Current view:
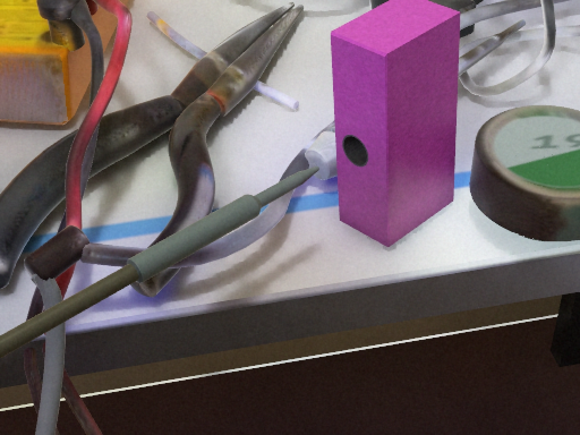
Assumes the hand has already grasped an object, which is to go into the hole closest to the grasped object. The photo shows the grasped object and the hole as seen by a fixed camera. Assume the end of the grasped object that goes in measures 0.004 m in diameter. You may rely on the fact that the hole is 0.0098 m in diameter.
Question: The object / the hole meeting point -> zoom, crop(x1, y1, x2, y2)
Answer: crop(230, 90, 410, 270)
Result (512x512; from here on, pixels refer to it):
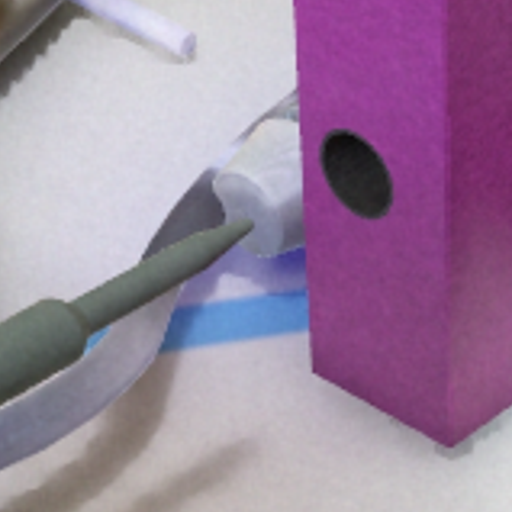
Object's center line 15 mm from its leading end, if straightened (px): (149, 285)
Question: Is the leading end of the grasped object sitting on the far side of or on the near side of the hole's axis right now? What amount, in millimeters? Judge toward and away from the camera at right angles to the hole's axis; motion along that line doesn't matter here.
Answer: 4 mm to the far side
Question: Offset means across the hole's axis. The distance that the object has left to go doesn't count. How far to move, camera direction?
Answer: 4 mm toward the camera.
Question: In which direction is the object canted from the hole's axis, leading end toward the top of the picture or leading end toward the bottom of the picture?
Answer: Down
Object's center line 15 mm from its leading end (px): (147, 281)
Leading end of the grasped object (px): (250, 223)
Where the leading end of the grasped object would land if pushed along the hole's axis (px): (328, 174)
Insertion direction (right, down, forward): [0.72, -0.46, 0.52]
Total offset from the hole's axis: 5 mm
